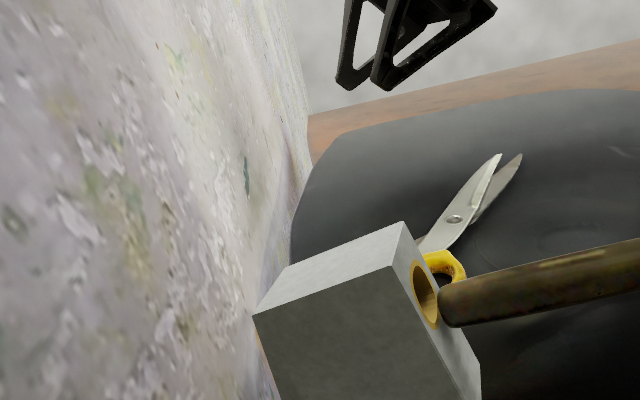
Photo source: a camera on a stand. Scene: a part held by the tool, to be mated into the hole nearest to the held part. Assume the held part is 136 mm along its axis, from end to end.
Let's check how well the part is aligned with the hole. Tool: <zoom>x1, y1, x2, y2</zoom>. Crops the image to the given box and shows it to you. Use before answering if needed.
<zoom>320, 80, 640, 400</zoom>
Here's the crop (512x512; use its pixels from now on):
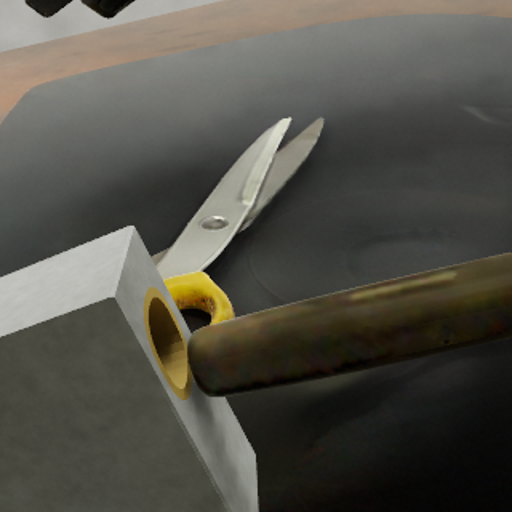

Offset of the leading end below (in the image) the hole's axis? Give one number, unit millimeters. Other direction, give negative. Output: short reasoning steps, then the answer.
Leading end at (193, 365), hole at (168, 341)
Gap along the axis ≈ 1.8 mm
Pushed straight in, it lands at (183, 368)
Its miss has a component of 30.7 px down in the image
Scale that way ≈ 6.07 px/mm
Offset = 30.7 / 6.07 = 5.1 mm
=> 5.1

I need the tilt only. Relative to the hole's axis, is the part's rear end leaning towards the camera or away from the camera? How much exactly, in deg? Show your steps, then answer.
If it were straight, the part would be seen about 75° from end-on
It's seen about 77° from end-on
Its rear end leans 77 - 75 = 2° away from the camera, so its leading end points towards the camera
=> Away, 2°

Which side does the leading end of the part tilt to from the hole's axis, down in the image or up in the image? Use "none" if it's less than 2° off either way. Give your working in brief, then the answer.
Leading end at (193, 365)
30 mm back along its center line: (380, 323)
If it were straight, that would be at (374, 309)
The difference has a component of 14.9 px down in the image
At about 6.78 px/mm, that's 14.9 / 6.78 = 2.2 mm
Its rear end leans asin(2.2 / 30) = 4° that way, so its leading end points up in the image
=> Up
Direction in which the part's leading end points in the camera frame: [-0.87, 0.31, 0.40]
